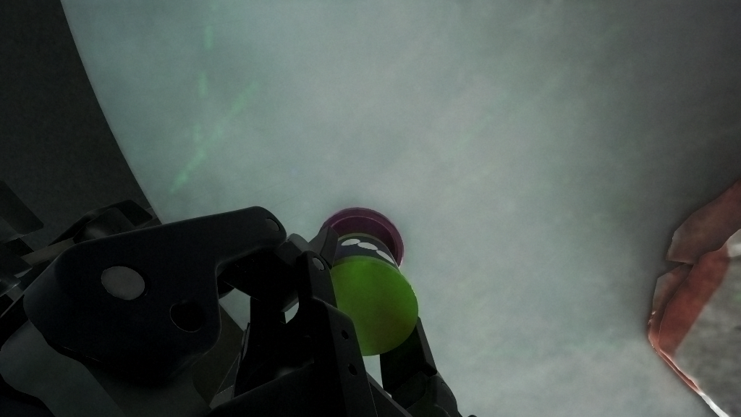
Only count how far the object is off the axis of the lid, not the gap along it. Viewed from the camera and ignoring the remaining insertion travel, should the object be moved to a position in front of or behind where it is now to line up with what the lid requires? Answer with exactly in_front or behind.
in_front

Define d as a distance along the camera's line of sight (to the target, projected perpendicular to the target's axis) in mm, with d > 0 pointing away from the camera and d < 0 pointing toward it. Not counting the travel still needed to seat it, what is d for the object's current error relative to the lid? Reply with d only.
4.5

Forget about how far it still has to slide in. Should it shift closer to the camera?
Yes

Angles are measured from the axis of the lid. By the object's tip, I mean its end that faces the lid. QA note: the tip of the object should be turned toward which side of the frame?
Right
